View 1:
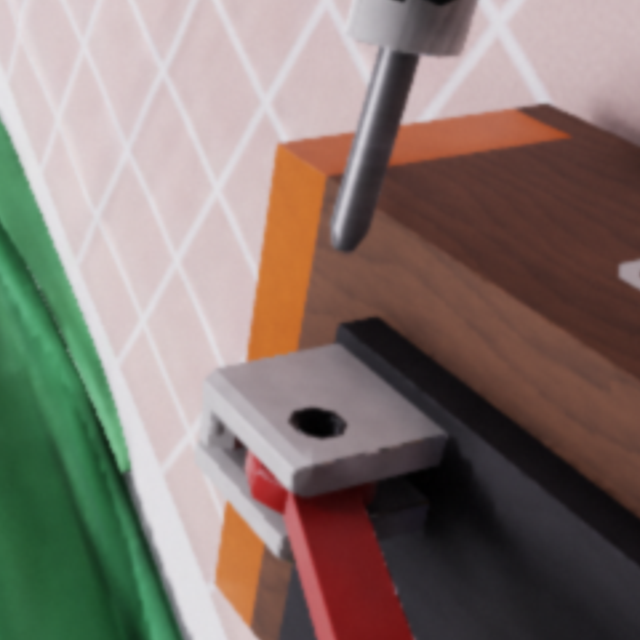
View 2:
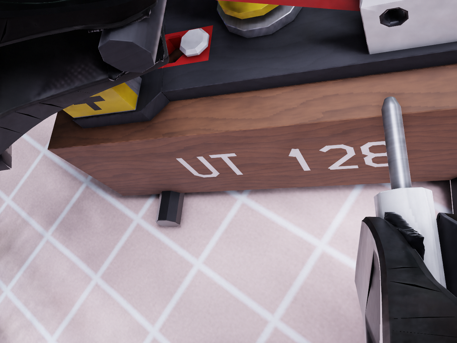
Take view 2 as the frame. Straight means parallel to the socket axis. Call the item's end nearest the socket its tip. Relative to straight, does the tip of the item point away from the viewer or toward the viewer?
toward
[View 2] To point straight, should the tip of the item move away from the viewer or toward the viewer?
away
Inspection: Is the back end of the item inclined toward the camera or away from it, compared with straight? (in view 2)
The back end is inclined 10° away from the camera.
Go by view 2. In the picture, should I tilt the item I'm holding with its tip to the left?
No
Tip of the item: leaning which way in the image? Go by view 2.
Left
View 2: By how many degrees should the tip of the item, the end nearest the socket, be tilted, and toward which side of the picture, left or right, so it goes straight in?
5° to the right
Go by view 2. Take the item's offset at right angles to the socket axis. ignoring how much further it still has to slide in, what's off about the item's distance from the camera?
it's too close
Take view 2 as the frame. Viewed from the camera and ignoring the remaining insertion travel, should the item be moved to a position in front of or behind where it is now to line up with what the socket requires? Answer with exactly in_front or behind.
behind
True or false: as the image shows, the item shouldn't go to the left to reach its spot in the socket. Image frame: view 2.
True
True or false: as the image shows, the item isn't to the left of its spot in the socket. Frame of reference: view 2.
False
